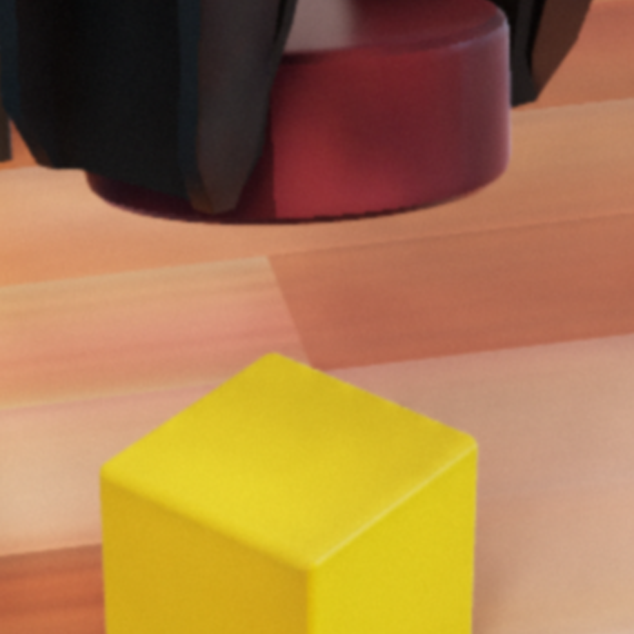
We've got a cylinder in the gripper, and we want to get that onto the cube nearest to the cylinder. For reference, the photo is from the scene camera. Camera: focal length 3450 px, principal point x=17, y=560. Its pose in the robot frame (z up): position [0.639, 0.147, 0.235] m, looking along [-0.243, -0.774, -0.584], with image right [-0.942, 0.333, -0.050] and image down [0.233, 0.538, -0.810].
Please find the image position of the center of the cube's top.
x=287, y=450

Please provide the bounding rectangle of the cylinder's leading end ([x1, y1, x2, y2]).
[87, 138, 508, 230]

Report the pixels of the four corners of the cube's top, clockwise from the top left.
x=93, y=463, x=269, y=346, x=481, y=436, x=307, y=564

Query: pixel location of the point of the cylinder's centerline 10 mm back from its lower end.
x=293, y=82

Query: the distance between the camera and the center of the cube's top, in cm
36.6 cm

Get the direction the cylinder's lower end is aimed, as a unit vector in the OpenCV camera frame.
[0.06, 0.95, 0.31]

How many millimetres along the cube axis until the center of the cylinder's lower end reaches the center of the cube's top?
33.5 mm

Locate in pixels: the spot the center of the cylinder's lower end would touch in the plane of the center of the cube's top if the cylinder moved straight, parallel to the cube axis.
x=298, y=459

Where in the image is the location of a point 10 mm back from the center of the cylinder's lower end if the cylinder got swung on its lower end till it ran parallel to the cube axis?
x=297, y=92

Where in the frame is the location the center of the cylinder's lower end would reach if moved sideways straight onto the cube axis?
x=286, y=173

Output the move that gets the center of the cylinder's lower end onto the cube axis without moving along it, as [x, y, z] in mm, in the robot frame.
[0.3, -2.0, 0.0]

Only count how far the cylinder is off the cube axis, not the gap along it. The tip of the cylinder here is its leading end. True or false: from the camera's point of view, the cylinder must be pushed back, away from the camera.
True

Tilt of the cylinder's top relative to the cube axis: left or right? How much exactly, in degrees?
2 degrees left

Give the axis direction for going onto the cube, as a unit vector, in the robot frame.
[0.00, 0.00, -1.00]

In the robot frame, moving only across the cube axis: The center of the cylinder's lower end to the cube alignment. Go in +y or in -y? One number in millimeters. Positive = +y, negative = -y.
-2.0

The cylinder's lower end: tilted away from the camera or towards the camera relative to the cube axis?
Towards

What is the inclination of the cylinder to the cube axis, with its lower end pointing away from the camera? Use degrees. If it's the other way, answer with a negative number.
-17

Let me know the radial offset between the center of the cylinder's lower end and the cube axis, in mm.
2.1
